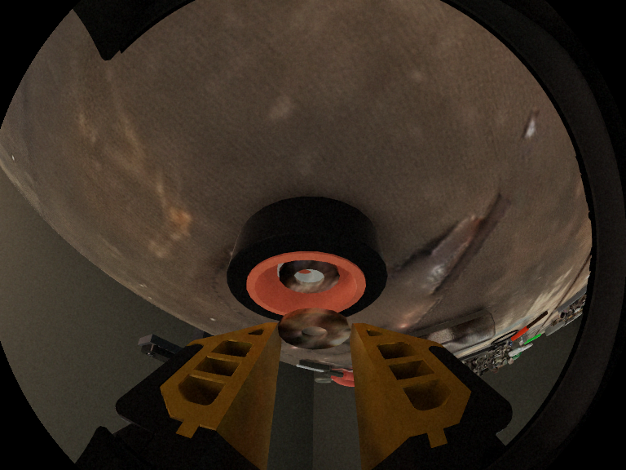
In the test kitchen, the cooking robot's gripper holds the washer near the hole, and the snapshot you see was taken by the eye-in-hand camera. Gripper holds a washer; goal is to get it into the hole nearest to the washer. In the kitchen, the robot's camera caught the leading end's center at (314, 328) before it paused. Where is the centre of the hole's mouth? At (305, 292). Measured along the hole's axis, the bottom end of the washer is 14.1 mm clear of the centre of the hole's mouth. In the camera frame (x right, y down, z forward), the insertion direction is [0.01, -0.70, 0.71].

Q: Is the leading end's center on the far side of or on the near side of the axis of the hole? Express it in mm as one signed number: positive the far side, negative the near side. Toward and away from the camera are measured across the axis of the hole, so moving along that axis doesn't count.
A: 6.1
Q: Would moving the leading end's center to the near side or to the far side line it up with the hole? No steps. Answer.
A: Near side
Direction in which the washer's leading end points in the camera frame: [0.01, -0.56, 0.83]
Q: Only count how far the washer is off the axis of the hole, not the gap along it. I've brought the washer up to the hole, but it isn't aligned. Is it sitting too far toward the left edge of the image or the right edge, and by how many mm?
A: The right edge, 4.2 mm
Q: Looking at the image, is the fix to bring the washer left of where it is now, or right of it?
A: The fix is to bring it left.
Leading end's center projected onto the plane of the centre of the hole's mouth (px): (314, 300)
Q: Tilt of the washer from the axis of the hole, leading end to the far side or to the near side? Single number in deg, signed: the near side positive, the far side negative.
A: -11
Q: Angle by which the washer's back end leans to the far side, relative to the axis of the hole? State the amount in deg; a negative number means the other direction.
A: -11
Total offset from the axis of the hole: 7.4 mm
